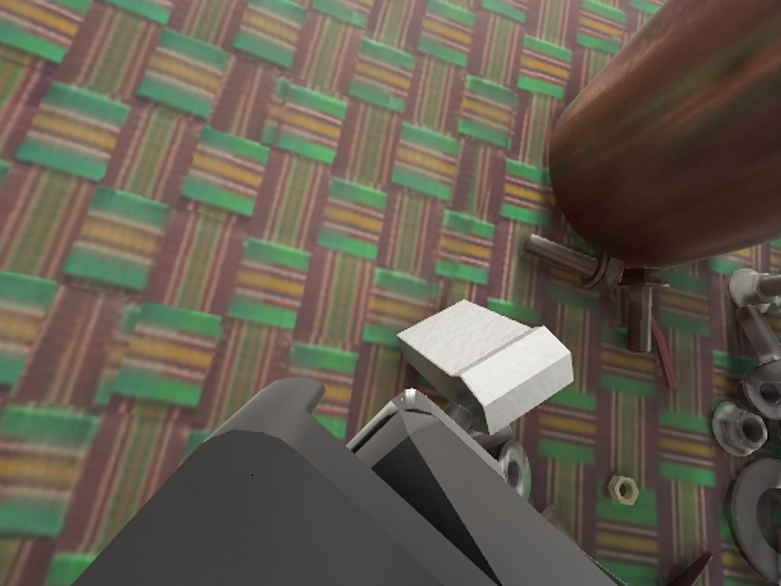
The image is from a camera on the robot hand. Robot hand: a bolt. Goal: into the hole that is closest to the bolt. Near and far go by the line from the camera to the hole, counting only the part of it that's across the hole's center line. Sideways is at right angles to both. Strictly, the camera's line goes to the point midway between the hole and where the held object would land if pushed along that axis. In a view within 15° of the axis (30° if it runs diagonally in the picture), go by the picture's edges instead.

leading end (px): (462, 410)
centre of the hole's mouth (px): (466, 404)
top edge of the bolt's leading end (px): (450, 400)
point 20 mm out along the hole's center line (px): (418, 434)
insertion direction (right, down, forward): [0.86, -0.41, 0.30]
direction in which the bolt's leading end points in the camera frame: [0.61, -0.66, 0.43]
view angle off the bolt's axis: 71°
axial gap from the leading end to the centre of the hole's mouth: 2.2 mm
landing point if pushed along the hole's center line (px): (467, 407)
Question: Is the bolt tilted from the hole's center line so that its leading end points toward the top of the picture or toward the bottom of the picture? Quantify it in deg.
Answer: up, 21°
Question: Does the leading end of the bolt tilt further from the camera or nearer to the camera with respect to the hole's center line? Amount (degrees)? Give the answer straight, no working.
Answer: further, 3°
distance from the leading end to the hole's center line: 1.8 mm
